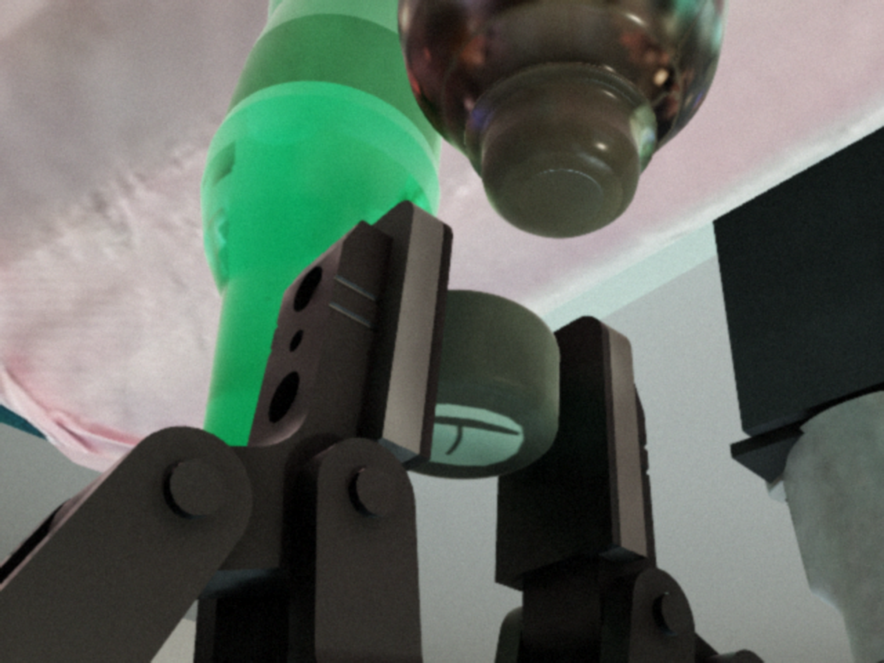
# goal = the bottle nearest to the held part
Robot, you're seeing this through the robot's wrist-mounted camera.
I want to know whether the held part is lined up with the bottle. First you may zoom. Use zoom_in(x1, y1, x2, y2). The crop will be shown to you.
zoom_in(260, 50, 740, 530)
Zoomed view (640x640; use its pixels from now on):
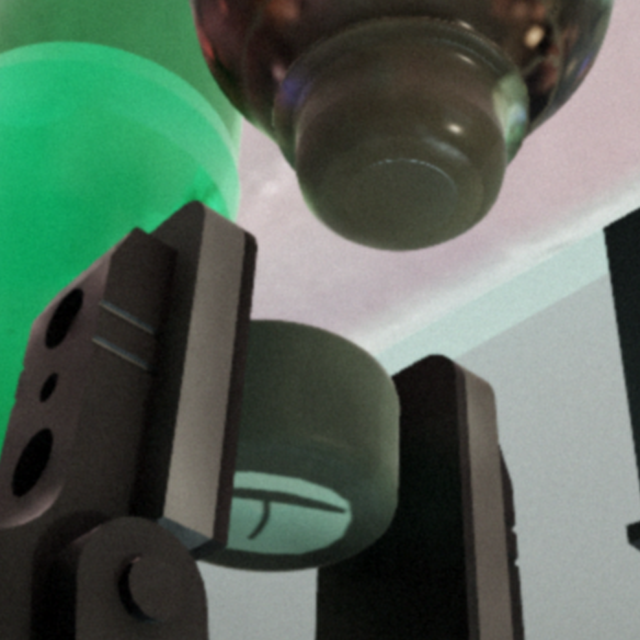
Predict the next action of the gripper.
Shift the held part 14.3 mm right and 2.8 mm to the near side. Then slide it straight on.
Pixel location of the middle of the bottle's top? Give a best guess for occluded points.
[399, 201]
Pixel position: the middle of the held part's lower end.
[269, 395]
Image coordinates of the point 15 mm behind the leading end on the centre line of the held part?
[261, 513]
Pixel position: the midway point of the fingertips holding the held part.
[291, 376]
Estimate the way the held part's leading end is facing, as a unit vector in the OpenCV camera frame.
[0.06, -0.81, 0.59]
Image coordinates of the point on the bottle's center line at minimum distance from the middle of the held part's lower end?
[400, 385]
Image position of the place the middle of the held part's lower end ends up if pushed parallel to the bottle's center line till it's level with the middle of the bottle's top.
[282, 214]
